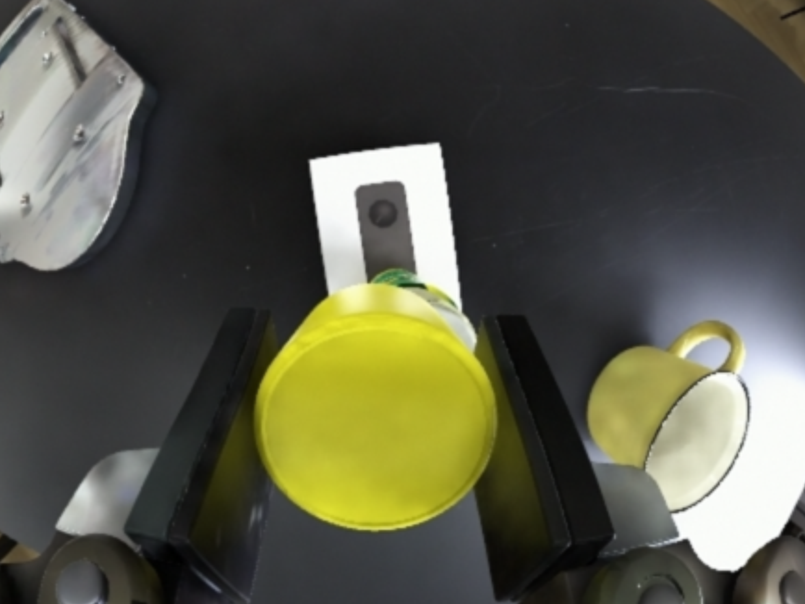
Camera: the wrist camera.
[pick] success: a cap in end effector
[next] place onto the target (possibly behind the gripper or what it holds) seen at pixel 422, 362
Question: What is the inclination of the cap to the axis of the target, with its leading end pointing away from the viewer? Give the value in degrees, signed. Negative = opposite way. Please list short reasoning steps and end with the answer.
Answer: If it were straight, the cap would be seen about 16° from end-on
It's seen about 18° from end-on
Its rear end leans 18 - 16 = 2° away from the viewer, so its leading end points toward the viewer
So: -2
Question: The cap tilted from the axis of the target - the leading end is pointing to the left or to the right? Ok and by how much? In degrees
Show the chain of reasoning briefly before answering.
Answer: Leading end at [374, 364]
20 mm back along its center line: [375, 408]
If it were straight, that would be at [373, 405]
The difference has a component of 0.8 px to the right
At about 7.21 px/mm, that's 0.8 / 7.21 = 0.1 mm
Its rear end leans asin(0.1 / 20) = 0° that way
So: 0 degrees
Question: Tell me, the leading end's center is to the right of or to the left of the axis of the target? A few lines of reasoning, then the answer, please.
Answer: Leading end at [374, 364], target at [422, 362]
Gap along the axis ≈ 8.1 mm
Pushed straight on, it lands at [374, 353]
Its miss has a component of 45.0 px to the left
Scale that way ≈ 4.81 px/mm
Offset = 45.0 / 4.81 = 9.4 mm
So: Left
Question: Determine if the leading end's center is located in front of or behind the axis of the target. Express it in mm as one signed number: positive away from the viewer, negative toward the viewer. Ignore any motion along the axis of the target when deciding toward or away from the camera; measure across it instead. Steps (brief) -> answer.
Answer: Leading end at [374, 364], target at [422, 362]
Gap along the axis ≈ 8.1 mm
Pushed straight on, it lands at [374, 353]
Its miss has a component of 19.1 px toward the viewer
Scale that way ≈ 4.62 px/mm
Offset = 19.1 / 4.62 = 4.1 mm
So: -4.1
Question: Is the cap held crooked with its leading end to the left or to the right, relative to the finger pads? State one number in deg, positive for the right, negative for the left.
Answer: -1
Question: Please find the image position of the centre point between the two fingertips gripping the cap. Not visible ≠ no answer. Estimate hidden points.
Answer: [376, 357]
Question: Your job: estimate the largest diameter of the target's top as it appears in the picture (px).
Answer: 118 px
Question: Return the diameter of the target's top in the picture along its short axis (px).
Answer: 110 px
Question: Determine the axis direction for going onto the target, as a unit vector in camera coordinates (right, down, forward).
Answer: [-0.02, -0.23, 0.97]
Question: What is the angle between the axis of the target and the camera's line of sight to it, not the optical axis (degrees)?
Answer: 18 degrees
